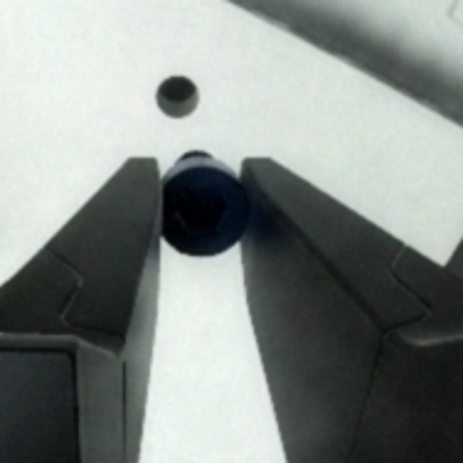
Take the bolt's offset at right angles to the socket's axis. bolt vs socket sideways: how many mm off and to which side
2.9 mm, right
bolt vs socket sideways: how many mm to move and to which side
2.9 mm, left
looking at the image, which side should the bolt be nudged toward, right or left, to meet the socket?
left
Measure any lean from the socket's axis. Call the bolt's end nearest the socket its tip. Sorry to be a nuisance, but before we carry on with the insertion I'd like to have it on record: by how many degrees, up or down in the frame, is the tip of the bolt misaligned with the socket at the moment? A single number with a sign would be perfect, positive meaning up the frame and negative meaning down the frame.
-8.0°
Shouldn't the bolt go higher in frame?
Yes
